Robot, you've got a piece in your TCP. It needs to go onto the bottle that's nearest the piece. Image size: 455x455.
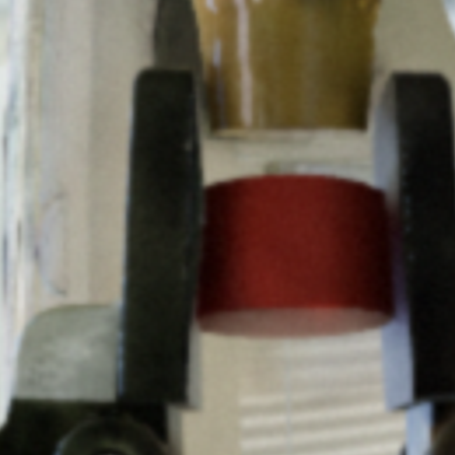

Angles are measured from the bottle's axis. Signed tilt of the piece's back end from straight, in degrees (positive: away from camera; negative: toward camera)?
-15°
